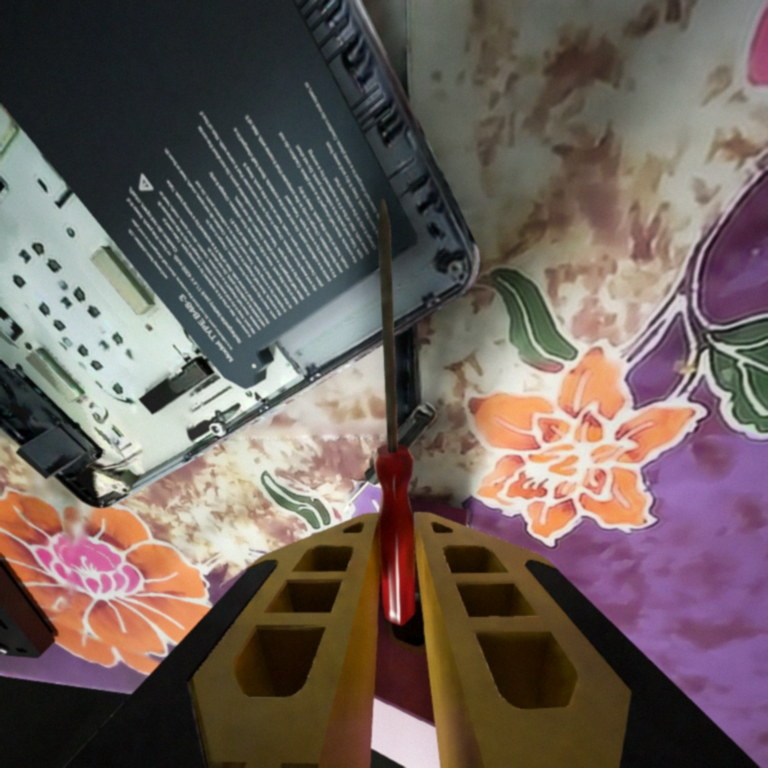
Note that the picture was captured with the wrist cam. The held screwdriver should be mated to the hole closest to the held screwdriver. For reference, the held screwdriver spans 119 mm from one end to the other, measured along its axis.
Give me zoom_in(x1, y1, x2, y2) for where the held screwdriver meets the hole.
zoom_in(290, 500, 520, 730)
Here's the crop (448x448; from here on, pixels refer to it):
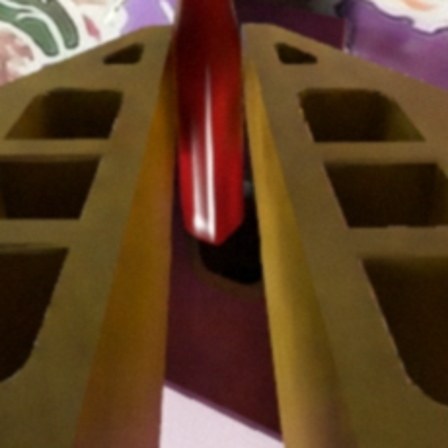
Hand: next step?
Swing the held screwdriver's tail end 5.6° to the near side, pivoting on its leading end. Move the held screwdriver 4.4 mm right and 3.1 mm to the far side. Then slide it straight in.
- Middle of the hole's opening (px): [239, 226]
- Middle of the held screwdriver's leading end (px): [212, 221]
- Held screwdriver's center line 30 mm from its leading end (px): [206, 70]
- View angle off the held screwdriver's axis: 36.2°
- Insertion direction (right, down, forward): [0.07, 0.94, 0.33]
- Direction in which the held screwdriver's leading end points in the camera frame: [0.04, 0.97, 0.24]
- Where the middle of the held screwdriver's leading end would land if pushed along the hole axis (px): [214, 248]
